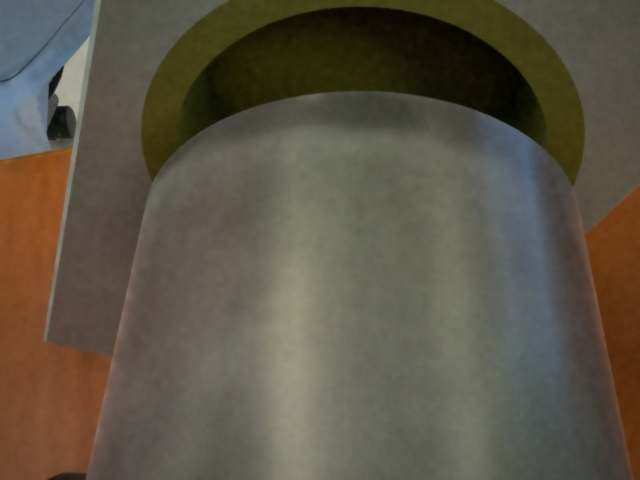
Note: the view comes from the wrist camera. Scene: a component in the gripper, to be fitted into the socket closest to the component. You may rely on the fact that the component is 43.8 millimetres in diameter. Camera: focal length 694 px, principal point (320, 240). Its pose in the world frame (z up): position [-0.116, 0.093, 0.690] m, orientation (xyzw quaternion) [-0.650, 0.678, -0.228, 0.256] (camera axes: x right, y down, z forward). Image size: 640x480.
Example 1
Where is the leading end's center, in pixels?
(358, 244)
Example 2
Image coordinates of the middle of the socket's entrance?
(358, 170)
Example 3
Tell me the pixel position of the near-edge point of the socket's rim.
(362, 6)
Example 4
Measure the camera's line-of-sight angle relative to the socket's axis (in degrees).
44°
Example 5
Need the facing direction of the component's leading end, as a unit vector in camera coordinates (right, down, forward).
[0.04, -0.83, 0.56]
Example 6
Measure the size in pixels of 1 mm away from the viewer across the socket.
5.9
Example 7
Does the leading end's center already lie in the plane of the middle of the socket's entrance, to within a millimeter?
no
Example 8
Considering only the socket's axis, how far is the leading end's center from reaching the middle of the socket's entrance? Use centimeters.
1.46 cm
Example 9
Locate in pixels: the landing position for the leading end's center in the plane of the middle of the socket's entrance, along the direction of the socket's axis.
(360, 149)
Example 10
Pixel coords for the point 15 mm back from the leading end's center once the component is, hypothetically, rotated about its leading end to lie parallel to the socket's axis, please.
(354, 372)
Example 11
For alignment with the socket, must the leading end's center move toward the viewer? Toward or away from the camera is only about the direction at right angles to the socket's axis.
no
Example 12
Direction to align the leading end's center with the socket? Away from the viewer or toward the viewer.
away
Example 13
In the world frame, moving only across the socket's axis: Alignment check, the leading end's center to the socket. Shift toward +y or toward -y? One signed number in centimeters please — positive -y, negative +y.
-0.04
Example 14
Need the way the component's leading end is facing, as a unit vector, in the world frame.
[0.99, -0.07, 0.10]
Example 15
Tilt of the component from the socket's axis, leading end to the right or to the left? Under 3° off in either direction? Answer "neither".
neither
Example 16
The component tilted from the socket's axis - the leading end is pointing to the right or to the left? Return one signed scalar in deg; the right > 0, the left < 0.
-1
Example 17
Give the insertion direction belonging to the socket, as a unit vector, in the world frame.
[1.00, -0.08, 0.00]
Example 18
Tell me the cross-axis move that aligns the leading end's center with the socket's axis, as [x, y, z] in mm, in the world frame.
[0.0, 0.4, -3.5]
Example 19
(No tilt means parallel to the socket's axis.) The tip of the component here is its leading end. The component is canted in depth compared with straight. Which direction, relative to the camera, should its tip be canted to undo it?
Away from the camera
